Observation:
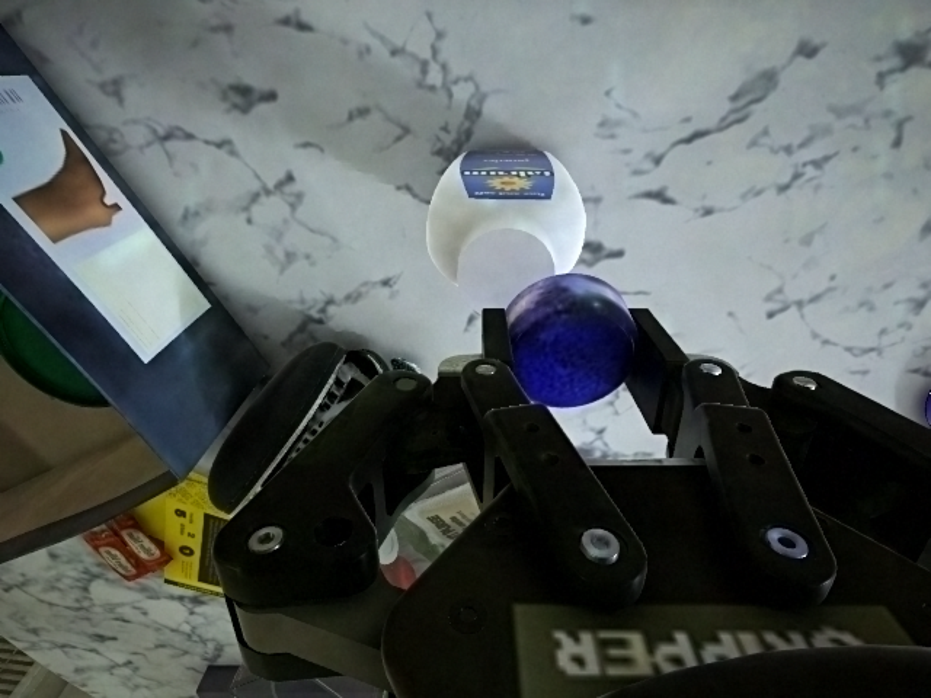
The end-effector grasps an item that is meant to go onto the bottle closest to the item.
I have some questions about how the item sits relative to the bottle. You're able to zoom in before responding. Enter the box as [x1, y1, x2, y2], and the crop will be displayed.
[350, 150, 710, 510]
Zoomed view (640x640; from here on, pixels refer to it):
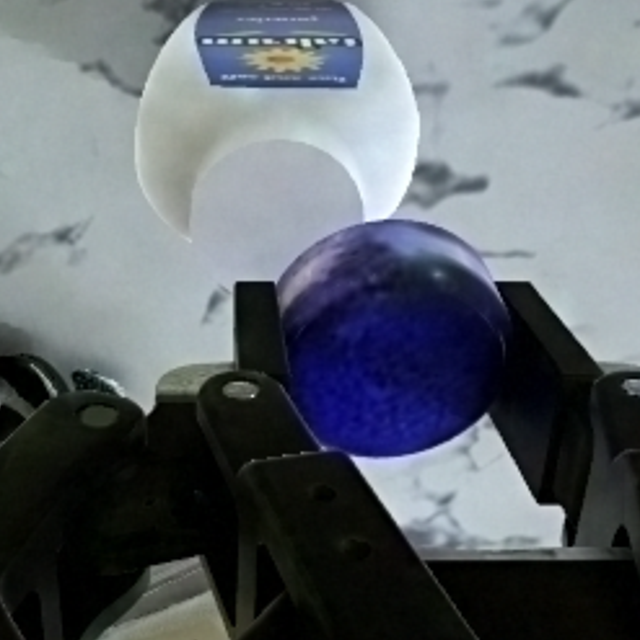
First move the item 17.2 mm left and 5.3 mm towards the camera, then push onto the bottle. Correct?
Not yet. Tilt the item's back end 3.0° left and 7.0° towards the camera, pivoting on its leading end. Then make that move, and slide it straight on.
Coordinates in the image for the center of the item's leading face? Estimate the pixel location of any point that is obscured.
(378,319)
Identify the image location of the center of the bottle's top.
(276,224)
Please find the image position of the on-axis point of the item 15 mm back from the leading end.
(393,371)
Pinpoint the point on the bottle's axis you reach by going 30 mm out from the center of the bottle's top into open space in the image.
(276,287)
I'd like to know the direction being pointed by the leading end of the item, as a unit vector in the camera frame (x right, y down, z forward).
[-0.01, -0.59, 0.81]
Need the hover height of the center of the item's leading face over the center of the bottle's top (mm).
36.4 mm
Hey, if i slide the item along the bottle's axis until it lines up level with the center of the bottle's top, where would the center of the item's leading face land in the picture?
(362,237)
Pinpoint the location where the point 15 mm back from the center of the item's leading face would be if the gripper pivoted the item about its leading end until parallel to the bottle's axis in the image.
(387,362)
